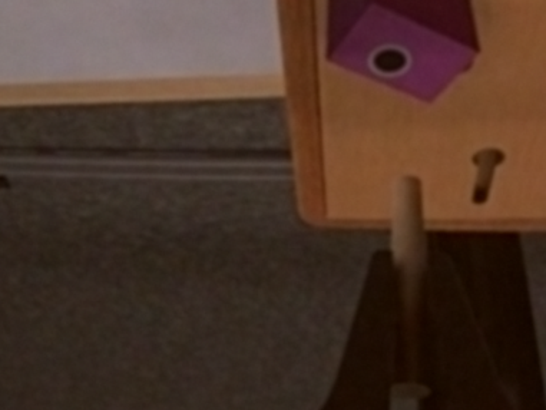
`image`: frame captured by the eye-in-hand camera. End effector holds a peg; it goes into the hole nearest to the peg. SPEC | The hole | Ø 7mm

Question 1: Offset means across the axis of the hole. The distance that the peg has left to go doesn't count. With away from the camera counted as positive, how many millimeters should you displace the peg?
-6.0 mm
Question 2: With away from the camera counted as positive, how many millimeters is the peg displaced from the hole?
6.0 mm
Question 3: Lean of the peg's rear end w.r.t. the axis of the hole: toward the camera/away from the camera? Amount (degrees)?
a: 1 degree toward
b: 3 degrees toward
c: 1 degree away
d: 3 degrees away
d
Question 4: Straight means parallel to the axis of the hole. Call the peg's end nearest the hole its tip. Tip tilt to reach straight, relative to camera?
3° away from the camera.
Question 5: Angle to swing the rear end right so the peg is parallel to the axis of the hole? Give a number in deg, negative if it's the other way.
3
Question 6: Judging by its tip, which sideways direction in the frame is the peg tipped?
Right
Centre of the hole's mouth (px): [389, 61]
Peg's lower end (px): [408, 183]
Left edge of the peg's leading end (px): [394, 183]
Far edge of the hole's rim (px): [390, 73]
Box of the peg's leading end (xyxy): [394, 175, 421, 190]
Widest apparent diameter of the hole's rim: 34 px
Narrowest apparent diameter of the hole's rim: 25 px
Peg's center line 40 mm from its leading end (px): [407, 388]
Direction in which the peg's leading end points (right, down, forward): [0.02, -0.74, 0.67]
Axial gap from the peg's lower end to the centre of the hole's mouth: 26.8 mm
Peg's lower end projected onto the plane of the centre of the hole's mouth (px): [400, 80]
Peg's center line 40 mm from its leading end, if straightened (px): [422, 383]
